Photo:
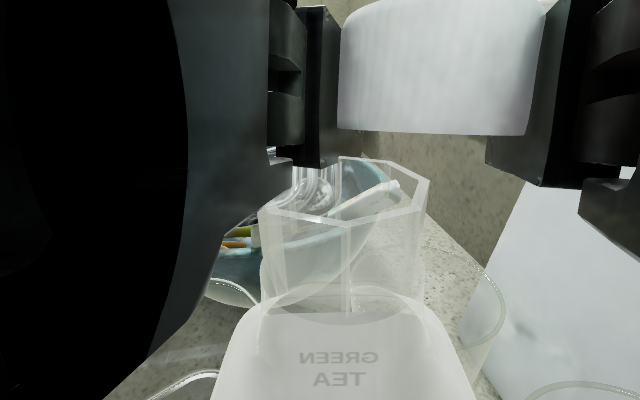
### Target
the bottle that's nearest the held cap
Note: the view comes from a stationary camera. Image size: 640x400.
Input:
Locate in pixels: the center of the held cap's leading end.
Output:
(422, 130)
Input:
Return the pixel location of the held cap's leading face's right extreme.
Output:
(518, 134)
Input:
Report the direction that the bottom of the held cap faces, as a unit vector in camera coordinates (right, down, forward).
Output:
[-0.03, 0.97, 0.25]
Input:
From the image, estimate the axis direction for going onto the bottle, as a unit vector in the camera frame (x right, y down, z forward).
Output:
[0.03, 0.90, 0.43]
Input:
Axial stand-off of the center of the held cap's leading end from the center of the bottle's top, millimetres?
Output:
4.0 mm
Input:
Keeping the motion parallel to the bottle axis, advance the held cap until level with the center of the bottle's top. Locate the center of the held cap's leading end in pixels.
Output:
(420, 152)
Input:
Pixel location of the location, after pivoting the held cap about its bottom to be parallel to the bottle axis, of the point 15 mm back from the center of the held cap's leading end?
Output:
(434, 33)
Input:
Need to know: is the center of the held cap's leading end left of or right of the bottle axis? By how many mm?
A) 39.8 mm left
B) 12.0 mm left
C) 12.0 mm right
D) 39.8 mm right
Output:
C
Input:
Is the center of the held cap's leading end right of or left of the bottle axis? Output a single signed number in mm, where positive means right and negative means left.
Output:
12.0
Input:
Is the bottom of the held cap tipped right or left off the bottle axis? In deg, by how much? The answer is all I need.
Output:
Left, 1°
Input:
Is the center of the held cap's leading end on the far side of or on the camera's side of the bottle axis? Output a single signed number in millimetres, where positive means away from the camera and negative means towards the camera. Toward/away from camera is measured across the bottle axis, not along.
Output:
15.8
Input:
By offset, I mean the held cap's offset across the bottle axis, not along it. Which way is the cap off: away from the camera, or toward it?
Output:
away
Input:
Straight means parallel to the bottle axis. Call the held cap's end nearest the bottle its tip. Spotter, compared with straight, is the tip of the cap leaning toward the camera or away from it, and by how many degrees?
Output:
Toward the camera, 12°
